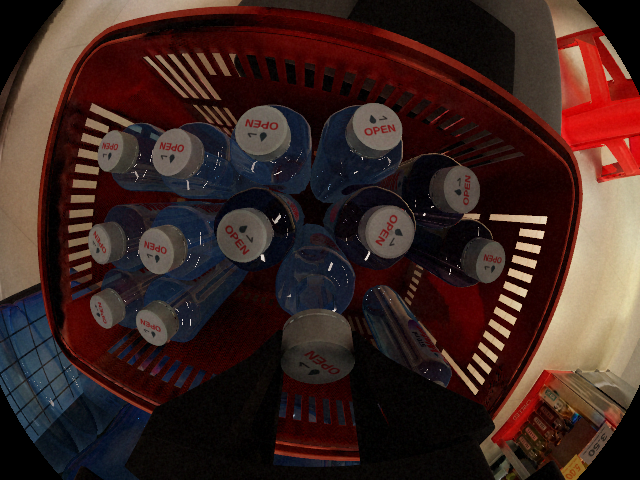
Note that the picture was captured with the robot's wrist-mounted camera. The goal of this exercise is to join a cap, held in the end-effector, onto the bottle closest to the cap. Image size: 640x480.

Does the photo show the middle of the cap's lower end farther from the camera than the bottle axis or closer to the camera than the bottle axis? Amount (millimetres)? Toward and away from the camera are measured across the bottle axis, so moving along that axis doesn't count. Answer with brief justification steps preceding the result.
Leading end at (316, 333), bottle at (316, 302)
Gap along the axis ≈ 37.4 mm
Pushed straight on, it lands at (315, 302)
Its miss has a component of 0.5 px closer to the camera
Scale that way ≈ 1.48 px/mm
Offset = 0.5 / 1.48 = 0.3 mm
So: 0.3 mm closer
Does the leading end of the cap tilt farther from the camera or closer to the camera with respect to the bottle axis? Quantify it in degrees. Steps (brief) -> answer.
If it were straight, the cap would be seen about 31° from end-on
It's seen about 46° from end-on
Its tail end leans 46 - 31 = 15° farther from the camera, so its leading end points closer to the camera
So: 15° closer
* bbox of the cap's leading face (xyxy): [282, 307, 350, 354]
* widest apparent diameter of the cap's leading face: 68 px
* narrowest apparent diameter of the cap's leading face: 46 px
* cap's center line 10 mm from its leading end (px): (317, 349)
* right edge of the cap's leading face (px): (351, 331)
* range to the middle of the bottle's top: 15.0 cm
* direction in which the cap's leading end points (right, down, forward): [-0.03, -0.41, 0.91]
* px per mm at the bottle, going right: 1.6
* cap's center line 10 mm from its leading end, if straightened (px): (317, 345)
